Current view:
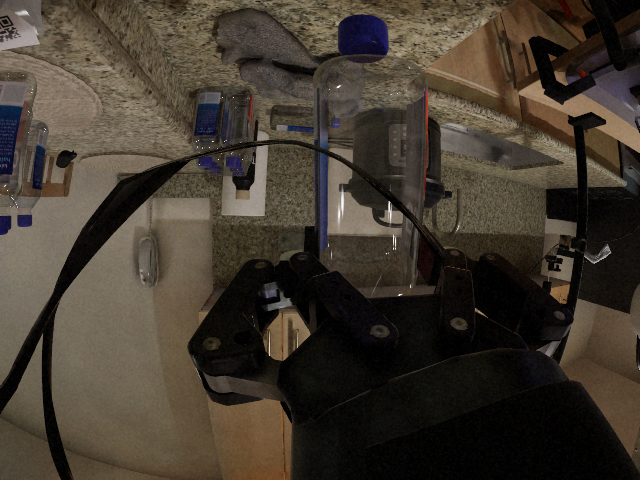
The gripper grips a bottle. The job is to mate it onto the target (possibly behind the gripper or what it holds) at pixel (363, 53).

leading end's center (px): (368,66)
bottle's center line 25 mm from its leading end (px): (369,107)
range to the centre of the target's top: 17.9 cm
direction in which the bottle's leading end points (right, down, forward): [-0.01, -0.95, -0.32]
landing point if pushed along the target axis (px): (368,50)
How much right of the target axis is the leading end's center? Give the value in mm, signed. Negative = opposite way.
3
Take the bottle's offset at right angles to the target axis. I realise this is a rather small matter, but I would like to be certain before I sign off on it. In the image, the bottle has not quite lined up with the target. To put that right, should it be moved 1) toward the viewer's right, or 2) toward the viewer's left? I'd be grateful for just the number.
2
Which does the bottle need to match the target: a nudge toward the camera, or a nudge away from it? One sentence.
It needs a nudge away from the camera.
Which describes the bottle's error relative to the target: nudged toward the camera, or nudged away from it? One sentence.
It's nudged toward the camera.
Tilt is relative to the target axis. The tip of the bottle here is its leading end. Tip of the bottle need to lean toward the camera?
No
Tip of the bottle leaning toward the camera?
Yes
